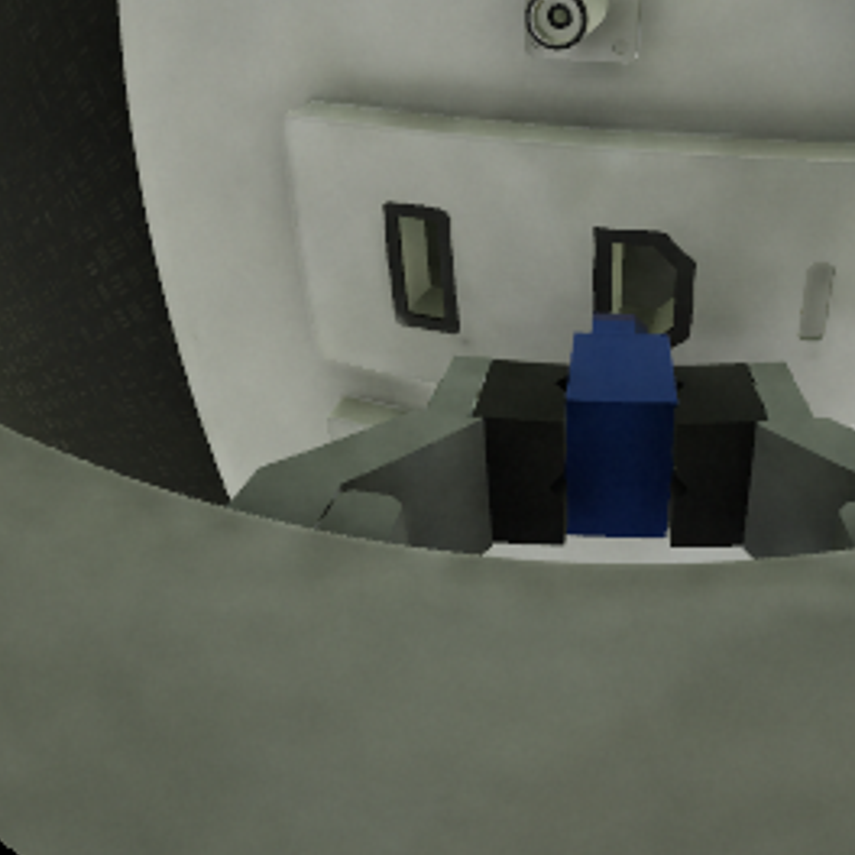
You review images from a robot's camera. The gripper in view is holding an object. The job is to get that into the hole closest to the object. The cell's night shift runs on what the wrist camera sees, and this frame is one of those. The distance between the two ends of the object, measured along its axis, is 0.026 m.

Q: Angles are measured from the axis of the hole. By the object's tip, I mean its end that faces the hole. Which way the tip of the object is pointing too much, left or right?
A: It points too much to the left.
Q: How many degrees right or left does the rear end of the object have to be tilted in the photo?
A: 8° left.
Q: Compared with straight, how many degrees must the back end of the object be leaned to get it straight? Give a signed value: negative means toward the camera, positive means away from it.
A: +7°
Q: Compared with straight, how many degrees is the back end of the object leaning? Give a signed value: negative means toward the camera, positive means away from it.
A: -7°
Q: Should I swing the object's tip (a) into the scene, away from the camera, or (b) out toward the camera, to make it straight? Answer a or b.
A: b
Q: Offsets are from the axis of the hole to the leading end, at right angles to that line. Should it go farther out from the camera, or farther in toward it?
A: Farther in toward the camera, 4.7 mm.
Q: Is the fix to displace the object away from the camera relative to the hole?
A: No
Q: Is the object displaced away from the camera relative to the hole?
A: Yes
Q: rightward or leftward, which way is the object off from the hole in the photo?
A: leftward
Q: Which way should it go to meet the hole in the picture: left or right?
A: Right
